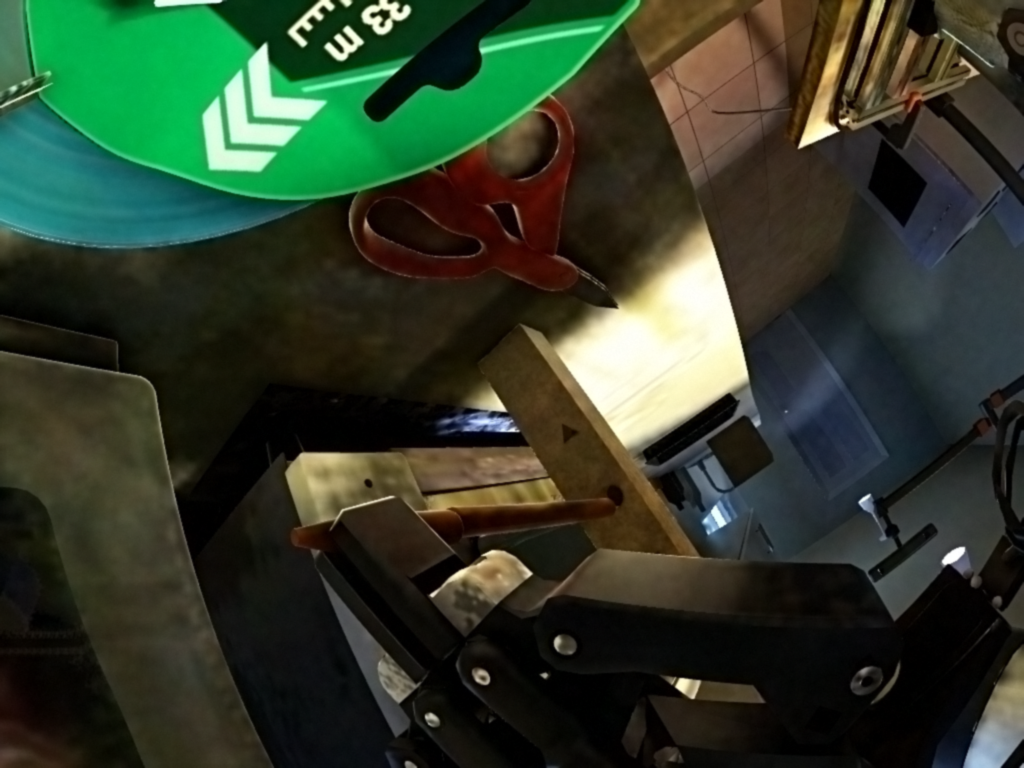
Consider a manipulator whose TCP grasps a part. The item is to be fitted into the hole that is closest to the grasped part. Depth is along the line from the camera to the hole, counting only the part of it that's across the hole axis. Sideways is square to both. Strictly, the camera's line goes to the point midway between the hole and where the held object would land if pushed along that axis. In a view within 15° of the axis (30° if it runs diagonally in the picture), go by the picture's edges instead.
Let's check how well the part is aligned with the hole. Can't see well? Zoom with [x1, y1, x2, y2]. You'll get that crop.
[560, 440, 660, 540]
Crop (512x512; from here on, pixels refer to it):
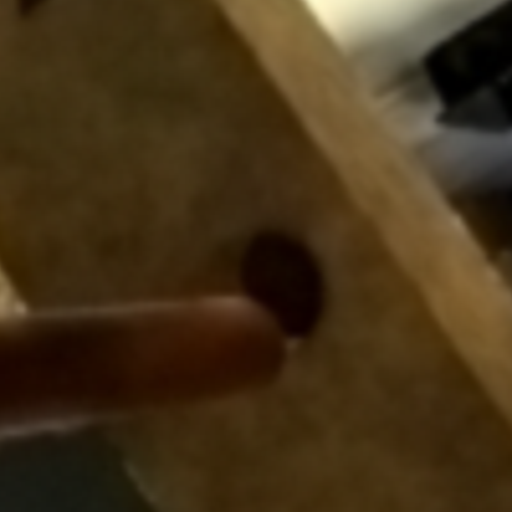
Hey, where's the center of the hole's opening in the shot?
(263,289)
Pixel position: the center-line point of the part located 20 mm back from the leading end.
(147,362)
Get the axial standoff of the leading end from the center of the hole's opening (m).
0.012 m
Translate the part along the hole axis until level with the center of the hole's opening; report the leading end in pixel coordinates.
(290,330)
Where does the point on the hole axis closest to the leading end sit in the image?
(220,304)
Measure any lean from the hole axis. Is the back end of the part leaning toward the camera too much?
No
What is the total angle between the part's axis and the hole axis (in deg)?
7 degrees
